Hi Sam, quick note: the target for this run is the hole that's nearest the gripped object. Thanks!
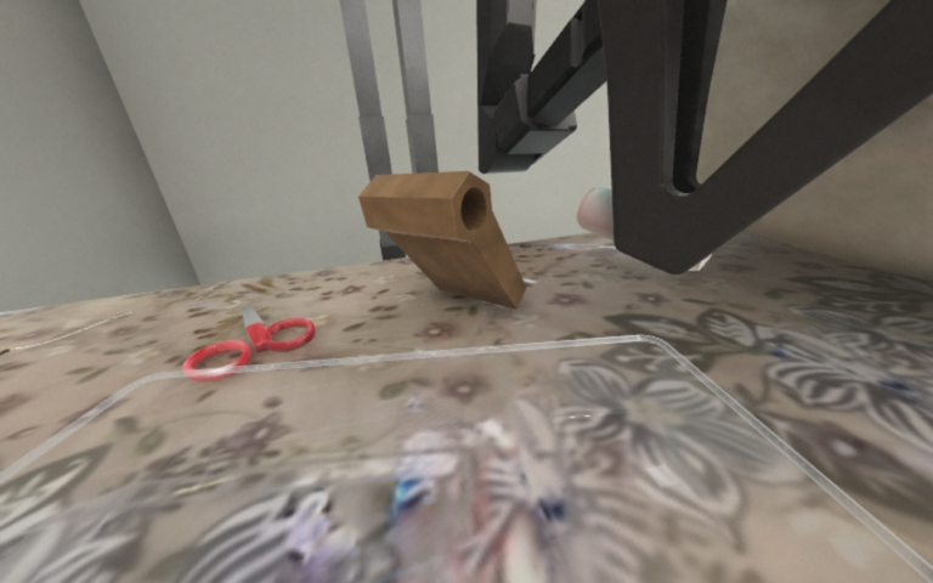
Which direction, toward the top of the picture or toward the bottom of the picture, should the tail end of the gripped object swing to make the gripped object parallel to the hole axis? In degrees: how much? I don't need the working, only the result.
16° up
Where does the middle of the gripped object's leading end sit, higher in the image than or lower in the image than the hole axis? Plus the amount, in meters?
0.002 m higher
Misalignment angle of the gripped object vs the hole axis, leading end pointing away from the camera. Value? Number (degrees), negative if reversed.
8
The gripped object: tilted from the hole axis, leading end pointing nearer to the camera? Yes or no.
no
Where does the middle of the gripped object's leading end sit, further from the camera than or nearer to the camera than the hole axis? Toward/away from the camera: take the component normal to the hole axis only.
further
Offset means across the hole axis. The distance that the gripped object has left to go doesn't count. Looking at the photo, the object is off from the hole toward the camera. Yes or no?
No
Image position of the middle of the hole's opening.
(474, 209)
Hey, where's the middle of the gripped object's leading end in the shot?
(587, 206)
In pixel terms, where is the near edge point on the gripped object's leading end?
(577, 205)
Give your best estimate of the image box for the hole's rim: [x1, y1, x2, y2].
[461, 187, 486, 231]
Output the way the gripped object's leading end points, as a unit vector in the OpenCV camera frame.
[-0.66, -0.47, 0.58]
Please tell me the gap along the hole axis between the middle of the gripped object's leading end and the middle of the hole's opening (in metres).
0.029
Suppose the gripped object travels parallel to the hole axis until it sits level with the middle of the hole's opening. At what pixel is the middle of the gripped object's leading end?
(492, 203)
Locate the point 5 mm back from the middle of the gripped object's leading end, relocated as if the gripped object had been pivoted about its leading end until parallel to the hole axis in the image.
(608, 207)
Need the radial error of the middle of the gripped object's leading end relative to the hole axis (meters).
0.010
